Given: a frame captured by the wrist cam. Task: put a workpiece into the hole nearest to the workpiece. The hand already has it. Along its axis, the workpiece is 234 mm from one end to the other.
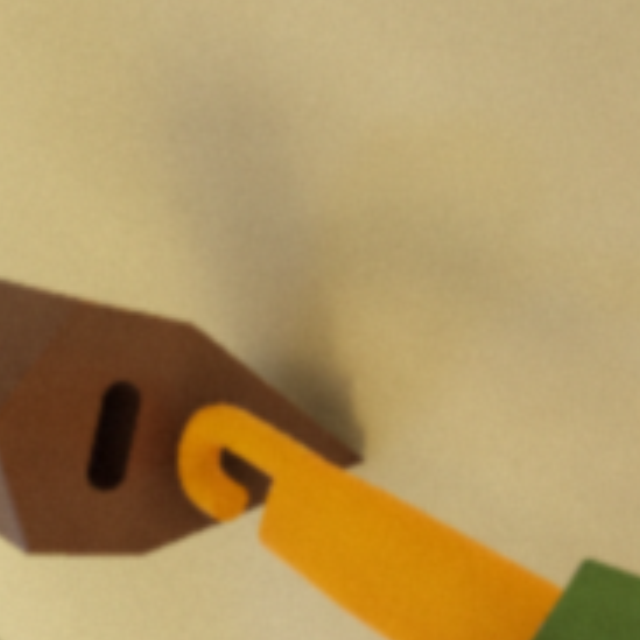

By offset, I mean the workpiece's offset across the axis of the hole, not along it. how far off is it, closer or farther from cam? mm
farther, 12.2 mm

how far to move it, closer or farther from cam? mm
closer, 12.2 mm

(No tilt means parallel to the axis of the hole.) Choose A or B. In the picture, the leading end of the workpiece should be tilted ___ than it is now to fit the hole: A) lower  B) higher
A

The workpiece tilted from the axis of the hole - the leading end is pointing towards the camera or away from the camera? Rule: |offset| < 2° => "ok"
ok

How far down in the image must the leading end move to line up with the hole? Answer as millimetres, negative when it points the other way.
4.4

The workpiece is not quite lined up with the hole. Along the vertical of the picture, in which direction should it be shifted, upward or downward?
Downward

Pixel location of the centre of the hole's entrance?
[114, 436]

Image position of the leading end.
[189, 436]

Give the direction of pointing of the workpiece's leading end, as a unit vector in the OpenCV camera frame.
[-0.64, -0.32, 0.70]

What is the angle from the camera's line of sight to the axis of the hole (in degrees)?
38

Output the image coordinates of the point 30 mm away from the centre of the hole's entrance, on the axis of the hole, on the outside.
[244, 490]

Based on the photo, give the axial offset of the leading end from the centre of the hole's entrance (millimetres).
2.9

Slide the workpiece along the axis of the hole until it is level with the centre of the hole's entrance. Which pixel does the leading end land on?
[178, 432]

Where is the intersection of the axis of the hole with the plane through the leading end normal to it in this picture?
[125, 441]
